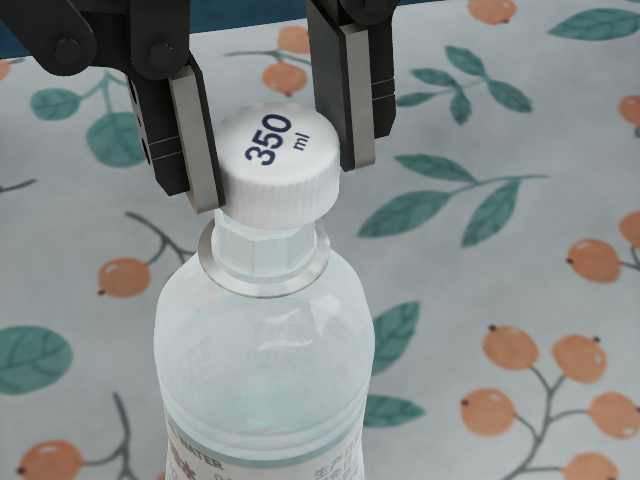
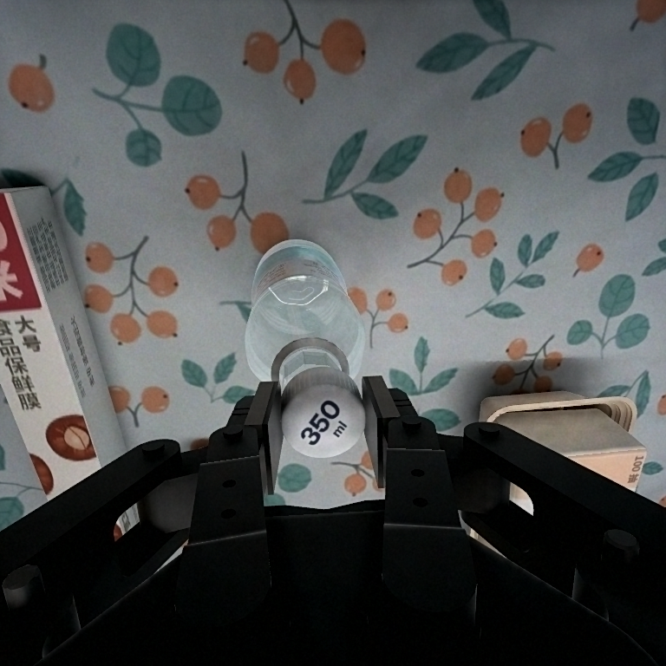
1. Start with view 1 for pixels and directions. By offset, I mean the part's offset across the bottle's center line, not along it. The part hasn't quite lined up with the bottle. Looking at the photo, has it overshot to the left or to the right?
It has overshot to the right.
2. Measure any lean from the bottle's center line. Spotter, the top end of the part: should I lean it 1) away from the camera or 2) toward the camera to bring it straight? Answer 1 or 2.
2
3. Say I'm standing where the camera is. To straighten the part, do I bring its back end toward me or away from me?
Toward
